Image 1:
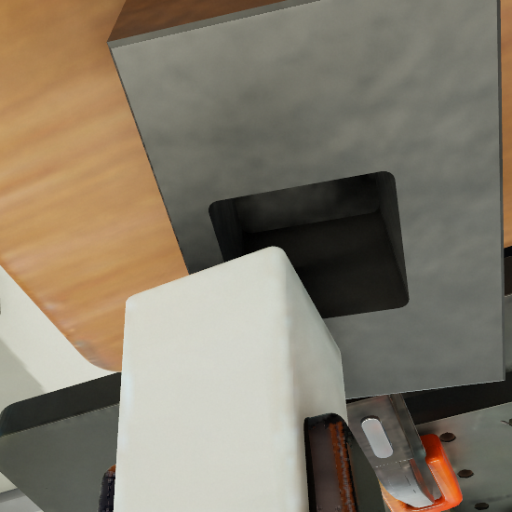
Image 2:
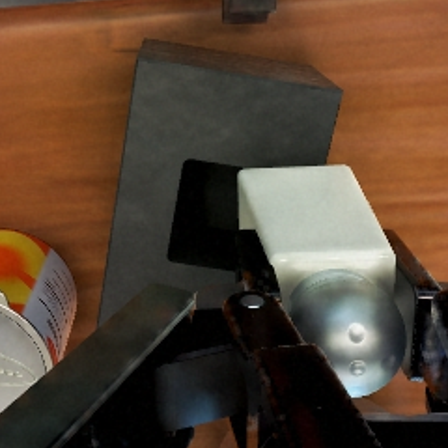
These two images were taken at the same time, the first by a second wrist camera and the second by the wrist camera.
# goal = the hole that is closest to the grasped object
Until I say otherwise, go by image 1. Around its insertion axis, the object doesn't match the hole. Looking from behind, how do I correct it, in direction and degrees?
Clockwise by 12°
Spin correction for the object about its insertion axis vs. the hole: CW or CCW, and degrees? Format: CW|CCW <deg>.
CW 12
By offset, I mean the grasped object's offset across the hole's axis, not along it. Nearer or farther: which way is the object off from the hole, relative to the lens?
Farther
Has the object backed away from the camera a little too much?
Yes
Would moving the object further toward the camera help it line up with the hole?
Yes
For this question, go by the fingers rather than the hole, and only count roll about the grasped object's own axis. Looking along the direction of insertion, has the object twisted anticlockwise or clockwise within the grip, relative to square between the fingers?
anticlockwise
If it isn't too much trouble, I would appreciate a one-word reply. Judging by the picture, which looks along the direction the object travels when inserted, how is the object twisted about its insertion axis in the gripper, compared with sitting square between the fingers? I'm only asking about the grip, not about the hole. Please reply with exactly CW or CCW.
CCW
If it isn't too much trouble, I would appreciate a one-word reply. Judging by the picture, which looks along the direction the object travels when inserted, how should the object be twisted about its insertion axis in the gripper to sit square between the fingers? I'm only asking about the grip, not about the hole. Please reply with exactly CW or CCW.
CW
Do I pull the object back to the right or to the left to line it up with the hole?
right
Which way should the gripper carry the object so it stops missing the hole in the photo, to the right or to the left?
It should carry it to the right.
